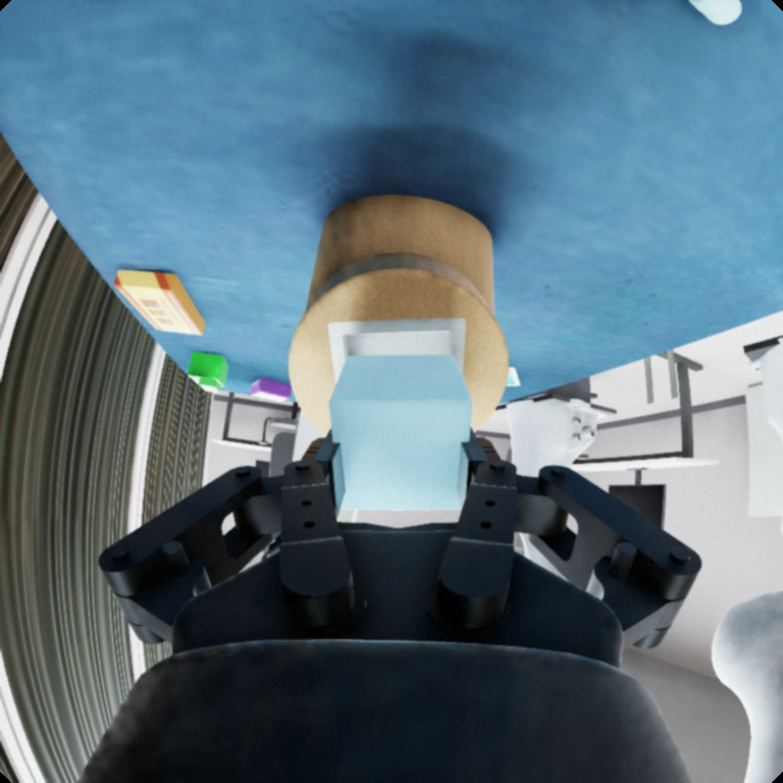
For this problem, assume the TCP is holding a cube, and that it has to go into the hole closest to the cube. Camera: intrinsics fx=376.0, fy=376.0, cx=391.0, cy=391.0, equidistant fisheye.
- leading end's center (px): (401, 403)
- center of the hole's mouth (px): (398, 378)
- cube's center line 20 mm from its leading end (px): (401, 422)
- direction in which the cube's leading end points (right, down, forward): [0.02, -0.40, 0.91]
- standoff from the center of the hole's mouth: 0.0081 m
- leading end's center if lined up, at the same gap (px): (399, 388)
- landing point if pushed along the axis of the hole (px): (401, 393)
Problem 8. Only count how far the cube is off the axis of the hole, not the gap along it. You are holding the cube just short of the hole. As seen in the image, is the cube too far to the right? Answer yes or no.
Yes
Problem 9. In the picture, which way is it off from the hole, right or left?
right
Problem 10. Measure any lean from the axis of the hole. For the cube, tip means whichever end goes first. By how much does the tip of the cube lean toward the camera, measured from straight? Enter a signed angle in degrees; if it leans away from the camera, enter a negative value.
-10°
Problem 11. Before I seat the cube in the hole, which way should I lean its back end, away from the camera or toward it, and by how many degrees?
Away from the camera, by 10 degrees.
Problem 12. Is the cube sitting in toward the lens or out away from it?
out
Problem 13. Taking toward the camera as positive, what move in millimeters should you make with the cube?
8.9 mm
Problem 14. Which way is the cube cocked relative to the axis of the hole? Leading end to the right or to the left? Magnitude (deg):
1° right
